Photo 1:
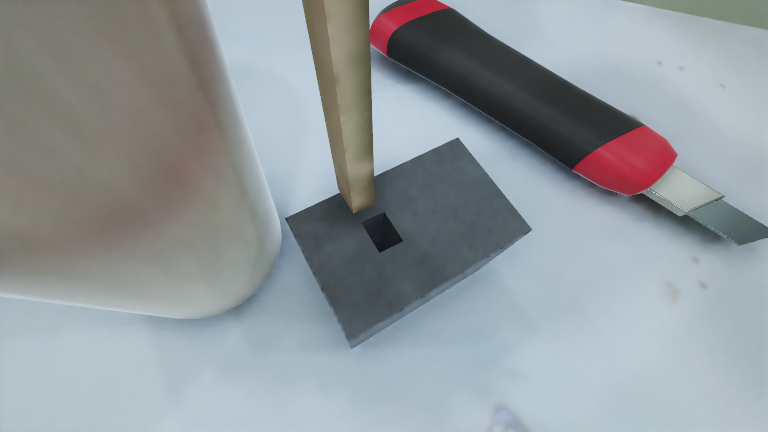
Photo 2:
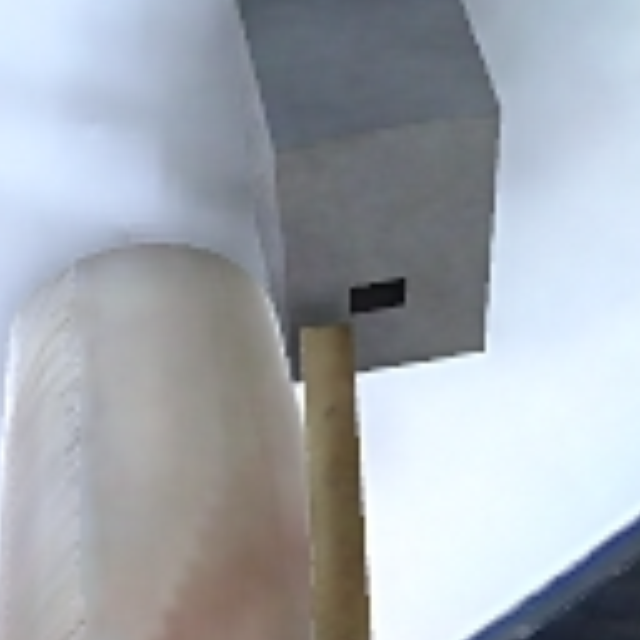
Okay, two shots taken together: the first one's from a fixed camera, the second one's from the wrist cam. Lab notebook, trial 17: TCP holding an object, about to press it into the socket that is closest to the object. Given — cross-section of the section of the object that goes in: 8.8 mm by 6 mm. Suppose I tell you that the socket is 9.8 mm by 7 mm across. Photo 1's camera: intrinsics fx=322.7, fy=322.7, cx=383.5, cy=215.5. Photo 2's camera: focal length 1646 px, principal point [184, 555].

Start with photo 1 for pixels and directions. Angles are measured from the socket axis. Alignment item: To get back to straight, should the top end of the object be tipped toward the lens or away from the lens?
The top end should be tipped 7° toward the lens.
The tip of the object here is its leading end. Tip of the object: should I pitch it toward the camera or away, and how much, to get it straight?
Away, 7°
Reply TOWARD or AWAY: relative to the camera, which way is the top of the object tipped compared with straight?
AWAY
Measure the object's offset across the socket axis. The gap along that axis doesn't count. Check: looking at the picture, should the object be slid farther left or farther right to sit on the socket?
Farther right
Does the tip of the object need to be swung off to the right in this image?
No.
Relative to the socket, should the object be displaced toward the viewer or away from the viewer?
Toward the viewer
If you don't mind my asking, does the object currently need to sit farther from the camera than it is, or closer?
closer
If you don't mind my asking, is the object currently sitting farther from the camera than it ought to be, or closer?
farther
